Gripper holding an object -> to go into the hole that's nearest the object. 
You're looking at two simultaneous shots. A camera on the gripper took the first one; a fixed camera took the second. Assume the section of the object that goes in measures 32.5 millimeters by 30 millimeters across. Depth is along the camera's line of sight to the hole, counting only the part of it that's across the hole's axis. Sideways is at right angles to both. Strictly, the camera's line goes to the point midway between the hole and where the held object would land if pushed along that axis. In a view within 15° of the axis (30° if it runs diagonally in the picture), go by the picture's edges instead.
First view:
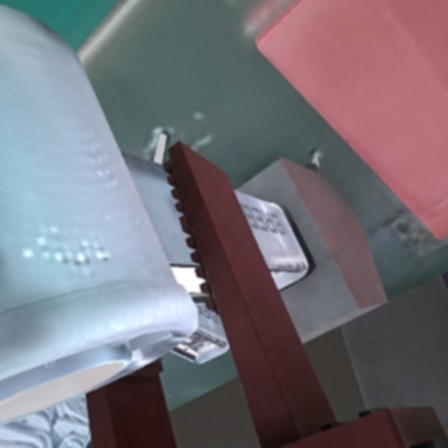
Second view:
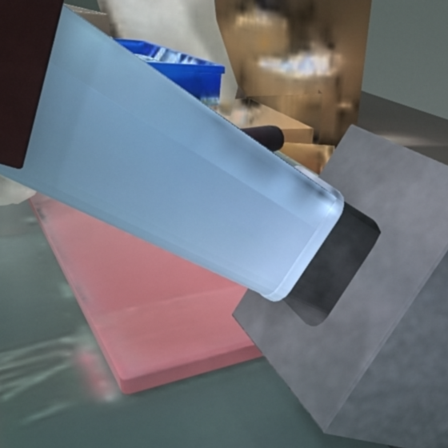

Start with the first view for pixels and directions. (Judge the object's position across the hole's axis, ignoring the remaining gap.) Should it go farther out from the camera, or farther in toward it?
Farther out from the camera, 2.3 mm.

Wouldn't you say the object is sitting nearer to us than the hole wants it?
Yes

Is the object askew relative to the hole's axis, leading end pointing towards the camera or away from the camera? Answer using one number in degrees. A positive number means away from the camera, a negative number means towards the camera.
3.9

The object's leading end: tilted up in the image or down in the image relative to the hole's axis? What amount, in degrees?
down, 1.7°

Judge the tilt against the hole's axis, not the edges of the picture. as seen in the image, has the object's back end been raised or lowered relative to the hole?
it's been raised.
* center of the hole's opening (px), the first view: (270, 252)
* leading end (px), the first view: (263, 252)
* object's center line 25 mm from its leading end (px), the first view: (235, 249)
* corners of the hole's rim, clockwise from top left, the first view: (226, 236), (282, 198), (319, 269), (258, 304)
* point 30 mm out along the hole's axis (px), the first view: (234, 250)
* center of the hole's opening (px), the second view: (321, 257)
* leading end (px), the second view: (291, 234)
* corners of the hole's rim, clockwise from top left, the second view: (325, 189), (386, 227), (316, 334), (266, 282)
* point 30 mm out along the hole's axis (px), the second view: (234, 210)
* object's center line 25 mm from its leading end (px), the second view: (210, 186)
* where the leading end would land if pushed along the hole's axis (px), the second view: (321, 250)
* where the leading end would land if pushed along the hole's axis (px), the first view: (275, 253)

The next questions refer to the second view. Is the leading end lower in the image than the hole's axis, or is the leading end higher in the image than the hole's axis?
higher

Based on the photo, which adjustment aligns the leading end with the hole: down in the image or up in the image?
down
